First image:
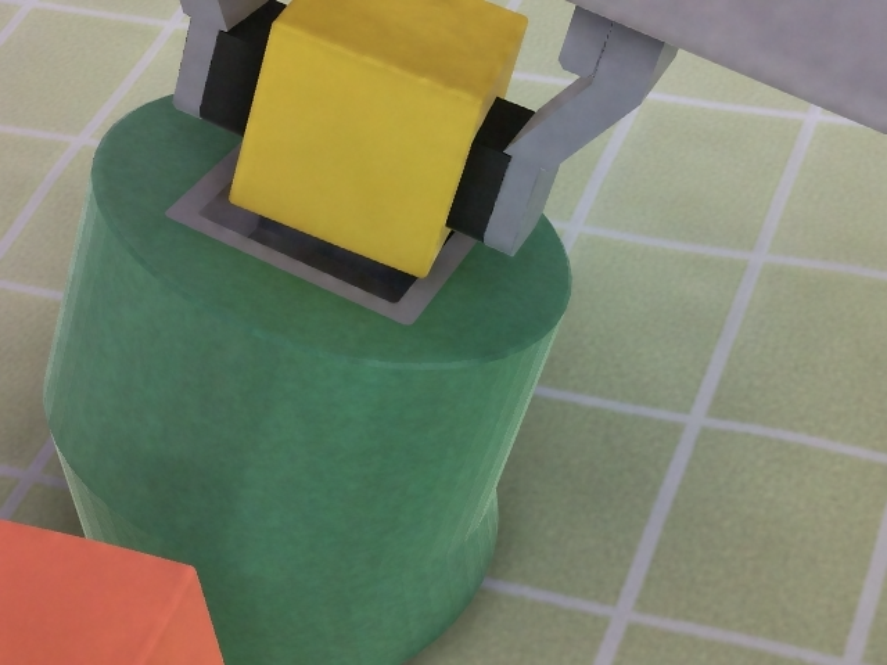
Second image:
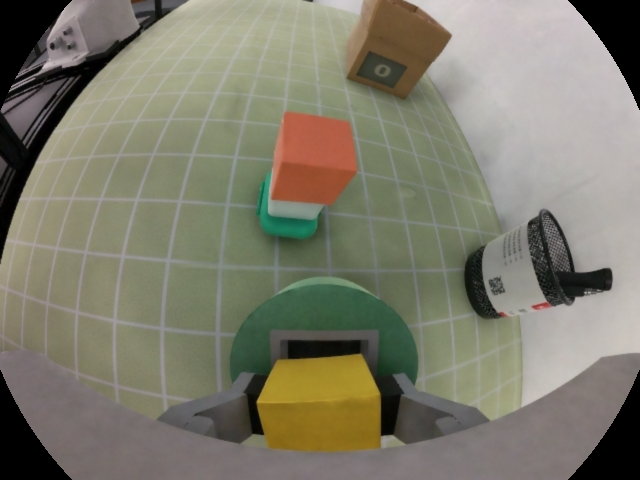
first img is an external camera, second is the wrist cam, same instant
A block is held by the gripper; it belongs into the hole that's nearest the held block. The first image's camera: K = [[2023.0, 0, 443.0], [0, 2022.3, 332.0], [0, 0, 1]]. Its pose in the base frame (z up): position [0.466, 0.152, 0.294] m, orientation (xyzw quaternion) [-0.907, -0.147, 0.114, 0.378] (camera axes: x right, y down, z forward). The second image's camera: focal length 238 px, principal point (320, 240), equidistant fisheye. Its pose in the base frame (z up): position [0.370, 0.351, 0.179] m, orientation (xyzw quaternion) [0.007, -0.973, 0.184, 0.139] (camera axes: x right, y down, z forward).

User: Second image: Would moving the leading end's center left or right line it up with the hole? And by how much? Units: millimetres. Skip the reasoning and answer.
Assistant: 0.4 mm right
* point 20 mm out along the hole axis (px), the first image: (370, 108)
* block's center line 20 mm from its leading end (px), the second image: (322, 421)
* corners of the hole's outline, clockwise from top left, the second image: (279, 339), (369, 339), (364, 412), (283, 411)
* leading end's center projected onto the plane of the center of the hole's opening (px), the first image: (354, 198)
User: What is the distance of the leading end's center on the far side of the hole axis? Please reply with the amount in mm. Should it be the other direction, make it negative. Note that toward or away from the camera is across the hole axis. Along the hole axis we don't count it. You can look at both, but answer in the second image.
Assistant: +6.4
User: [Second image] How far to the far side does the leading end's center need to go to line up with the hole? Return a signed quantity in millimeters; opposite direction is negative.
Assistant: -6.4
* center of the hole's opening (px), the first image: (338, 213)
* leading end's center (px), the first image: (356, 195)
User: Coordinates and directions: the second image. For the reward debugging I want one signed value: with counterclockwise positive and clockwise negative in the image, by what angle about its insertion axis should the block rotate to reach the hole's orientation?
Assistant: -5.5°
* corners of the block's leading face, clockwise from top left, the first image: (293, 114), (476, 186), (424, 283), (225, 204)
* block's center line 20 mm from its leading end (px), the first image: (388, 91)
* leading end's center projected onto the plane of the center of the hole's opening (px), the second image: (322, 392)
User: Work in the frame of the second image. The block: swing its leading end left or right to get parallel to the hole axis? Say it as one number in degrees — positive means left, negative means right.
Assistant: +0.2
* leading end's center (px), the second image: (322, 393)
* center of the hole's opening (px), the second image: (323, 379)
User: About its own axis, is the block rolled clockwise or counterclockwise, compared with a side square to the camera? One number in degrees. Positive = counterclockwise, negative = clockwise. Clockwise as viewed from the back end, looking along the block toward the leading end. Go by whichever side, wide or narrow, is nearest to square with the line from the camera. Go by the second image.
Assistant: +6.0
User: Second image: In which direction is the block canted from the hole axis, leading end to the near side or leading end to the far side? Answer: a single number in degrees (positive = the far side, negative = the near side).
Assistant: +0.4
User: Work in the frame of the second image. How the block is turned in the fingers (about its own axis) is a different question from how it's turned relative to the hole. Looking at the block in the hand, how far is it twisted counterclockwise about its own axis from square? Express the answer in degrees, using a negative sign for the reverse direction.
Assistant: +5.9
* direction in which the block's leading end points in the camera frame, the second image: [0.02, 0.10, 1.00]
